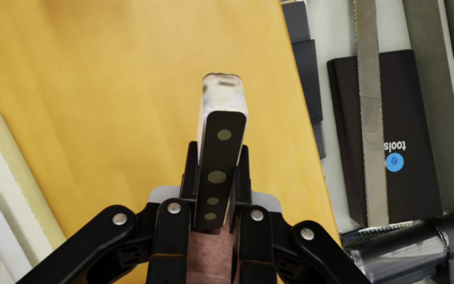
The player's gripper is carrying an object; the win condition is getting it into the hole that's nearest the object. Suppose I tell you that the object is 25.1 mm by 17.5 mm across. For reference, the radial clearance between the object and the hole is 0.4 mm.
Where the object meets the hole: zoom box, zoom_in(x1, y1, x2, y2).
zoom_in(130, 74, 340, 284)
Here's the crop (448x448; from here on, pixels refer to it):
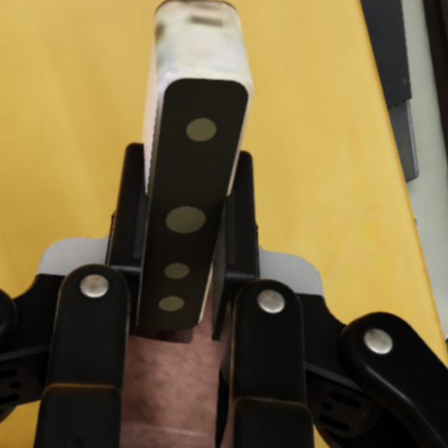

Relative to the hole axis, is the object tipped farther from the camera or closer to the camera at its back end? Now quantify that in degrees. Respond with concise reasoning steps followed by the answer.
If it were straight, the object would be seen about 45° from end-on
It's seen about 36° from end-on
Its back end leans 45 - 36 = 9° closer to the camera, so its leading end points farther from the camera
=> Closer, 9 deg

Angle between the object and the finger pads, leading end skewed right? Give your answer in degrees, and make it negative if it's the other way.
-1

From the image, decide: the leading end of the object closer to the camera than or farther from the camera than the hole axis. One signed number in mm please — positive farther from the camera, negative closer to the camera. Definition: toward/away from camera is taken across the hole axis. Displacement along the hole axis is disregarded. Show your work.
Leading end at (163, 291), hole at (160, 302)
Gap along the axis ≈ 6.7 mm
Pushed straight in, it lands at (158, 309)
Its miss has a component of 6.9 px closer to the camera
Scale that way ≈ 2.78 px/mm
Offset = 6.9 / 2.78 = 2.5 mm
=> -2.5

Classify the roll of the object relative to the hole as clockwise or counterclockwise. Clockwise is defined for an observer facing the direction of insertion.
Counterclockwise

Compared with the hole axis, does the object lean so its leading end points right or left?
Right

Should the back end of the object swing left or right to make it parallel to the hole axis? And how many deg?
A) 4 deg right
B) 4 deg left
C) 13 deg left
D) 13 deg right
A
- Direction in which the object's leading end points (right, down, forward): [-0.13, 0.73, 0.67]
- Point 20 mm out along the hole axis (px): (176, 248)
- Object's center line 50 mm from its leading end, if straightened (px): (209, 137)
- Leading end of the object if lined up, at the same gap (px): (165, 285)
